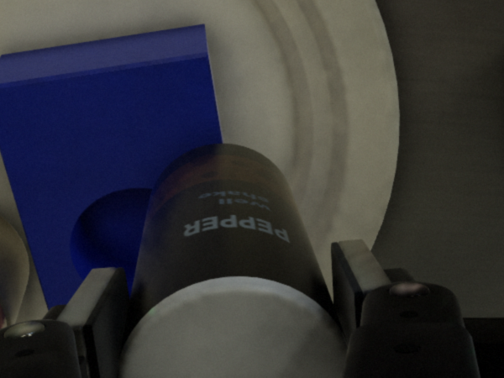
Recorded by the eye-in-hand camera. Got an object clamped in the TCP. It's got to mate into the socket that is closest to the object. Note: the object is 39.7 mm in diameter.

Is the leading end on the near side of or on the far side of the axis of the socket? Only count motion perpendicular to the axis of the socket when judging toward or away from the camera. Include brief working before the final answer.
Leading end at [221, 213], socket at [139, 248]
Gap along the axis ≈ 22.3 mm
Pushed straight in, it lands at [217, 175]
Its miss has a component of 72.3 px to the near side
Scale that way ≈ 2.87 px/mm
Offset = 72.3 / 2.87 = 25.2 mm
Final answer: Near side
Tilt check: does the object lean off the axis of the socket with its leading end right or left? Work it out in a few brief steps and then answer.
Leading end at [221, 213]
50 mm back along its center line: [228, 295]
If it were straight, that would be at [233, 332]
The difference has a component of 6.2 px left
At about 4.74 px/mm, that's 6.2 / 4.74 = 1.3 mm
Its rear end leans asin(1.3 / 50) = 1° that way, so its leading end points right
Final answer: Right
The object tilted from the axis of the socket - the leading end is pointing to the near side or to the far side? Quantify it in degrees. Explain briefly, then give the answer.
If it were straight, the object would be seen about 30° from end-on
It's seen about 20° from end-on
Its rear end leans 30 - 20 = 10° to the near side, so its leading end points to the far side
Final answer: 10° to the far side
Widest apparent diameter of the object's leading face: 147 px
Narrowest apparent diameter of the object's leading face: 137 px
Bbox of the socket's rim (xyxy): [69, 187, 208, 304]
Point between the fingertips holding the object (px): [229, 302]
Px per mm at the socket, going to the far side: 2.8
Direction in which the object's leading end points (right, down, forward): [-0.07, -0.25, 0.97]
